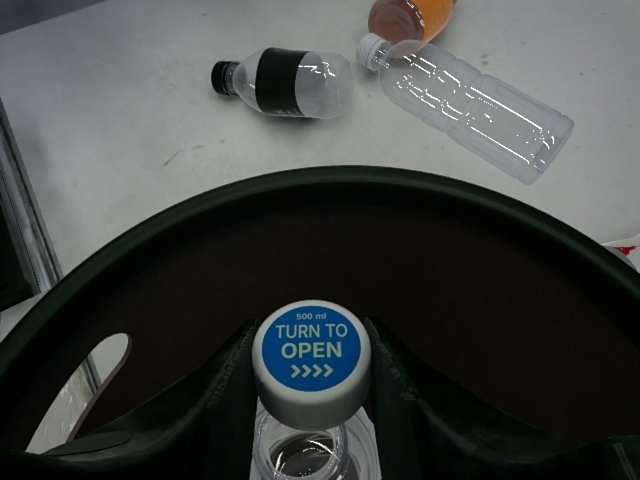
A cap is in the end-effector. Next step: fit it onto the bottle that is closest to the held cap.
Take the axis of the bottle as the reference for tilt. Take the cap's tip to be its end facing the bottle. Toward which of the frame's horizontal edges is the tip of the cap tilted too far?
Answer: Toward the bottom edge

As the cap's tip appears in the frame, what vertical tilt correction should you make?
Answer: Tip tilted up

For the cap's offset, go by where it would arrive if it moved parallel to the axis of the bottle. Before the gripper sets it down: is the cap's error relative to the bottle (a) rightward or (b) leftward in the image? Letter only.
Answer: a

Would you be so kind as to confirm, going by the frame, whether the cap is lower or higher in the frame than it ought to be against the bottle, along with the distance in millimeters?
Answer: Higher, 12 mm

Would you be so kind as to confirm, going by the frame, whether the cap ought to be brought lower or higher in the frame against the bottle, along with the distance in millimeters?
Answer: Lower, 12 mm

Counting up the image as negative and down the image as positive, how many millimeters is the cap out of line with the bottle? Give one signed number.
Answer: -12 mm
